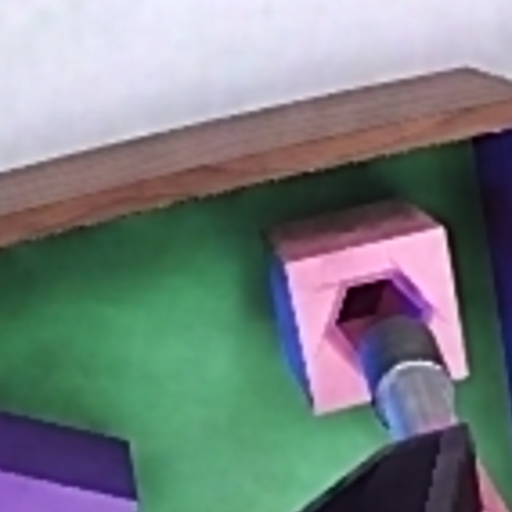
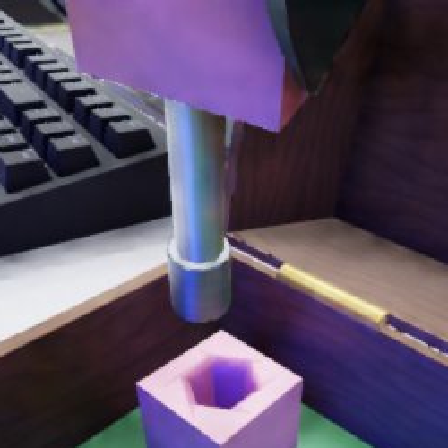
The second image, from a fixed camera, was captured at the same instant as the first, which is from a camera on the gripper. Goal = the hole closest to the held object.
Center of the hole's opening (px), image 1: (379,322)
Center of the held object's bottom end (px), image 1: (397,350)
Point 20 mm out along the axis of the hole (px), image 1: (412,361)
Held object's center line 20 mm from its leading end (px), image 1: (423,422)
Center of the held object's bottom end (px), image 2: (201,301)
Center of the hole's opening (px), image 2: (220,380)
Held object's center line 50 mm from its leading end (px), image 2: (193,41)
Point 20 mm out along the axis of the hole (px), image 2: (217,307)
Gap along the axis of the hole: 0.021 m
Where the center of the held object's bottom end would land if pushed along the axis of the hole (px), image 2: (206,379)
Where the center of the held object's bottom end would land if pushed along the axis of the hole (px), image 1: (364,310)
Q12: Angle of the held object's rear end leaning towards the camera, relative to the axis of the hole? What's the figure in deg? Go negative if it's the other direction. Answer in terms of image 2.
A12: +11
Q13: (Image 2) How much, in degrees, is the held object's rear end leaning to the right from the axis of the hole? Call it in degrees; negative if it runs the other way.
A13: +1
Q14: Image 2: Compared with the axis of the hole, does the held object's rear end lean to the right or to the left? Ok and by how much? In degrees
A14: Right, 1°
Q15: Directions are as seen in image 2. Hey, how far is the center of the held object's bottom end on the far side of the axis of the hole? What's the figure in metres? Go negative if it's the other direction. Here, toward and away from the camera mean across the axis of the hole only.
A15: +0.001
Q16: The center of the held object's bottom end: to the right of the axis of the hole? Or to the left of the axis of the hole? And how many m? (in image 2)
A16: Left, 0.003 m
